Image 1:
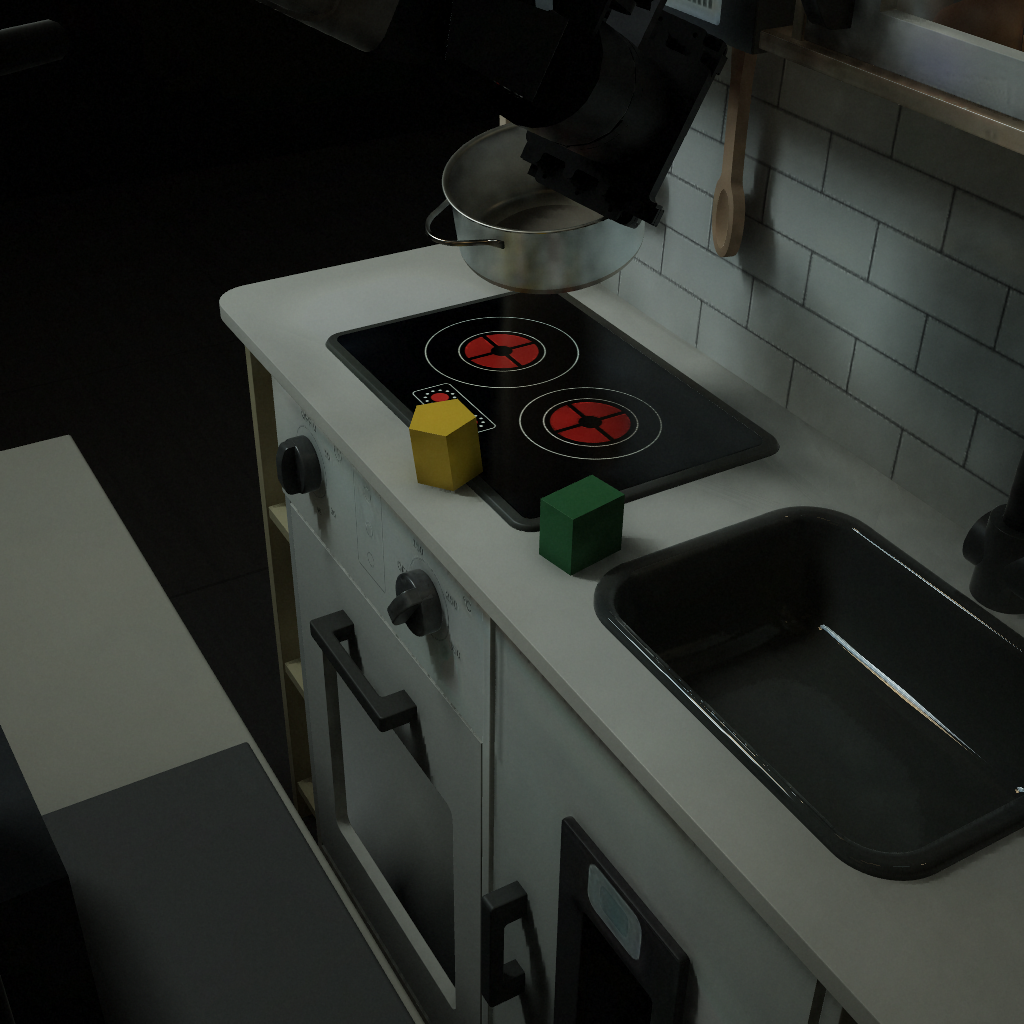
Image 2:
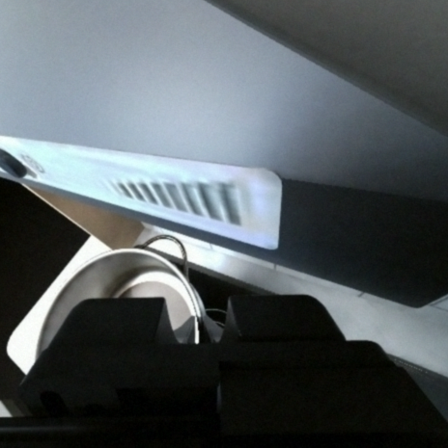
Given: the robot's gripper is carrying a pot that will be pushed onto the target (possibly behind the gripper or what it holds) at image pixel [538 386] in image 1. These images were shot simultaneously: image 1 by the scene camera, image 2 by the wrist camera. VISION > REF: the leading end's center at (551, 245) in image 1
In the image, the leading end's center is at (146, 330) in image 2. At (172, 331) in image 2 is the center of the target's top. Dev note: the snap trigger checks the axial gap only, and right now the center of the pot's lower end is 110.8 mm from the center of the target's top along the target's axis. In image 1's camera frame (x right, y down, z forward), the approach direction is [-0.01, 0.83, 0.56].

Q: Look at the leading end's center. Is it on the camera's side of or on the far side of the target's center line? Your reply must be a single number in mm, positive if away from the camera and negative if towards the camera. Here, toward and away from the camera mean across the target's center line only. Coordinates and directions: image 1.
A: -25
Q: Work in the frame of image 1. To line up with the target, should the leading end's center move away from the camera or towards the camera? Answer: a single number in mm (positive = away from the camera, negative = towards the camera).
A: 25
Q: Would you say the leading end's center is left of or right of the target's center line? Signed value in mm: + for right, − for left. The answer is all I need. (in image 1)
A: 6
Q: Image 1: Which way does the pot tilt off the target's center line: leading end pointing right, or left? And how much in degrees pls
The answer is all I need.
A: Right, 5°
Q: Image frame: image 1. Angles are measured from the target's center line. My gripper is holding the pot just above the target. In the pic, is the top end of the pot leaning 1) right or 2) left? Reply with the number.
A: 2
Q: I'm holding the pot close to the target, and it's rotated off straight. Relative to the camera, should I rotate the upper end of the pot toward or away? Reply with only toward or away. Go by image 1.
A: away
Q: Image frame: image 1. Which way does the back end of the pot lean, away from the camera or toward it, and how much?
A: Toward the camera, 12 degrees.
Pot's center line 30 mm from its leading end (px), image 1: (548, 202)
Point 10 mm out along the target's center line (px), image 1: (538, 372)
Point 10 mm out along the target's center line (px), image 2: (169, 329)
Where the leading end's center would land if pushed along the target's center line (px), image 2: (184, 346)
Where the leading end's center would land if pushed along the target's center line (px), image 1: (546, 404)
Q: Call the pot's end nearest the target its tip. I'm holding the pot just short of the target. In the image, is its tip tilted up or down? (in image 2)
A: Up
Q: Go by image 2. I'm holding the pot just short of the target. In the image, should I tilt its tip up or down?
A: Down
